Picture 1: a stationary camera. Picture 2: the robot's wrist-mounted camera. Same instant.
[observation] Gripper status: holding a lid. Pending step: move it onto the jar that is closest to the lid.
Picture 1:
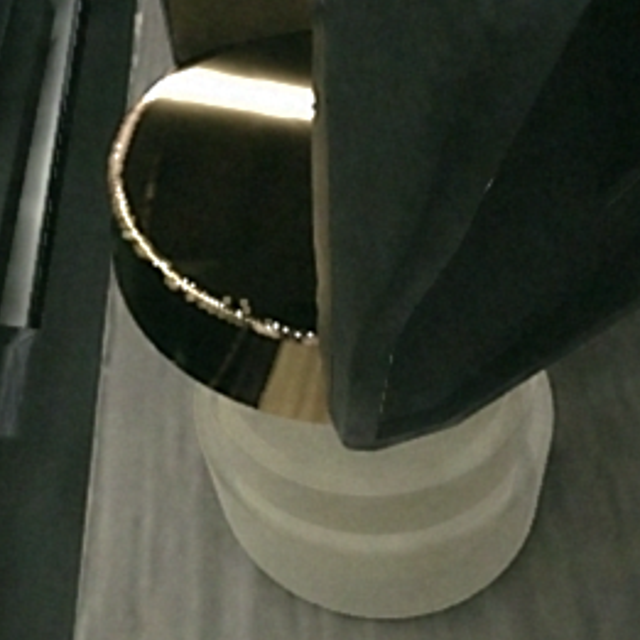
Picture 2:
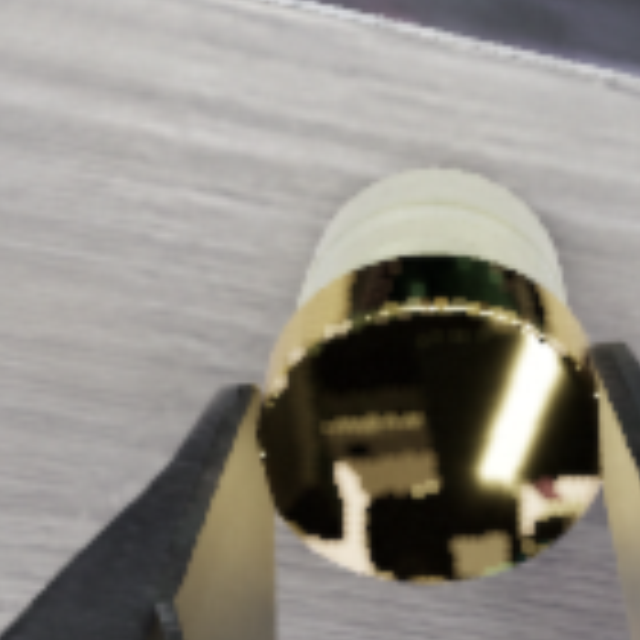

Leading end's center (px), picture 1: [322, 247]
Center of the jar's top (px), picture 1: [359, 344]
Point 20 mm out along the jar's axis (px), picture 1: [353, 263]
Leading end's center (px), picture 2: [433, 396]
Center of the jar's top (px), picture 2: [431, 361]
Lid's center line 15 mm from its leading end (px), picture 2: [434, 453]
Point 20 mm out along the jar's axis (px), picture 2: [427, 407]
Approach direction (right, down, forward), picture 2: [-0.05, -0.32, 0.94]
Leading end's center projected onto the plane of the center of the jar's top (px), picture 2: [437, 343]
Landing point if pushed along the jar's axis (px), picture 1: [333, 343]
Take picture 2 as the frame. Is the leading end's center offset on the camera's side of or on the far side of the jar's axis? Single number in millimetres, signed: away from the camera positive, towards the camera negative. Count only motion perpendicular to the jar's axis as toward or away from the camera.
-4
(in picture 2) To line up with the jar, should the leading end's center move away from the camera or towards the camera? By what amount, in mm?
Away, 4 mm
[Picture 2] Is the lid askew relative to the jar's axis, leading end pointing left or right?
Left
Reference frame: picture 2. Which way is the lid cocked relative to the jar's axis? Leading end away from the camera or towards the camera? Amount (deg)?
Towards, 11°
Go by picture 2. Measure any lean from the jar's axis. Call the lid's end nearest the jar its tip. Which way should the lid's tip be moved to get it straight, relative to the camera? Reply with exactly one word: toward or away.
away
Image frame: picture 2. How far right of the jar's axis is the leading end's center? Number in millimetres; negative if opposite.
1
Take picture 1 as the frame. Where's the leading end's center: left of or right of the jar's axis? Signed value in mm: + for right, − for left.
-4
